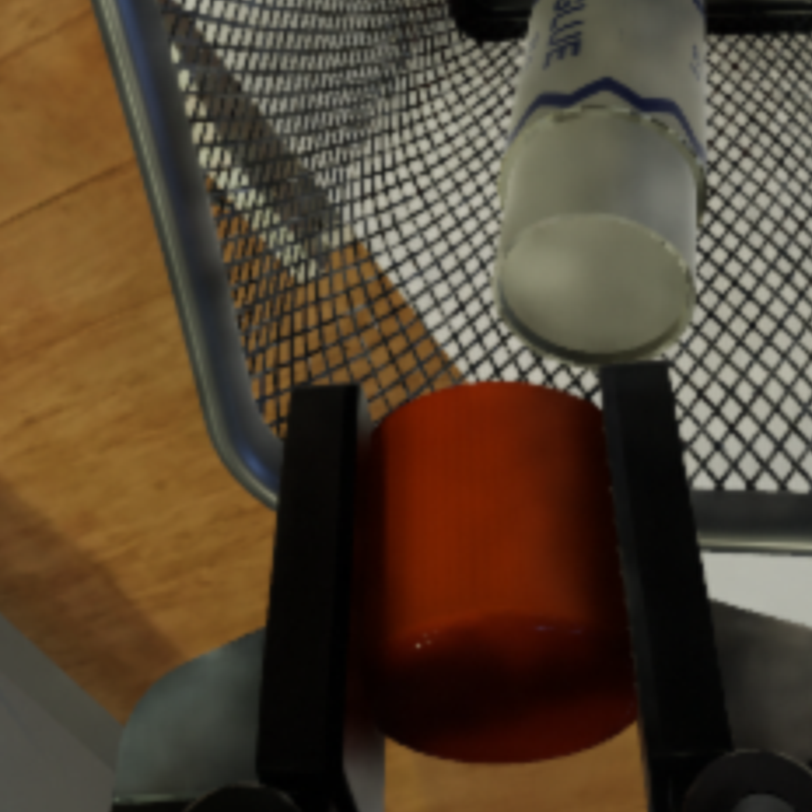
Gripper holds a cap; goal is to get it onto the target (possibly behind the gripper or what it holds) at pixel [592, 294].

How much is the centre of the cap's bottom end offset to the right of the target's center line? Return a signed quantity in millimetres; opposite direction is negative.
-8.0
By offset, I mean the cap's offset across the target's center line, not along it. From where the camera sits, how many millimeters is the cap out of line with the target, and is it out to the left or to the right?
8.0 mm, to the left
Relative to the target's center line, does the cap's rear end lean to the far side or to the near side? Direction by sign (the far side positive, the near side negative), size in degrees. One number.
7.8
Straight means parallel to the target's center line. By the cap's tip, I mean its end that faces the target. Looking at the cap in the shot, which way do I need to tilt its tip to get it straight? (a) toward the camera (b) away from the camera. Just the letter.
b
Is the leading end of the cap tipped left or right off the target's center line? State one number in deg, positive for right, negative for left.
-10.1
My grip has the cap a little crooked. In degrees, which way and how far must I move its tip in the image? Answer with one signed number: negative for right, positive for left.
-10.1°
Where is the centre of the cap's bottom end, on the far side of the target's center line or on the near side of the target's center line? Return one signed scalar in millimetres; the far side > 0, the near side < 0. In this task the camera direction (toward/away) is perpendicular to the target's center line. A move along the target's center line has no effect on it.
2.9
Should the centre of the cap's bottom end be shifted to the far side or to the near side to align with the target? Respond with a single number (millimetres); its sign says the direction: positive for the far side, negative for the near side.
-2.9
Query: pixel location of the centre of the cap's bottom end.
(494, 462)
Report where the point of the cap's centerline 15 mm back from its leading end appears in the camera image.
(501, 600)
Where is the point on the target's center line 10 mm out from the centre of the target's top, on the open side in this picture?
(586, 354)
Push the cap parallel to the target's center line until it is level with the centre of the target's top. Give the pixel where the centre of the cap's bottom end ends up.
(520, 303)
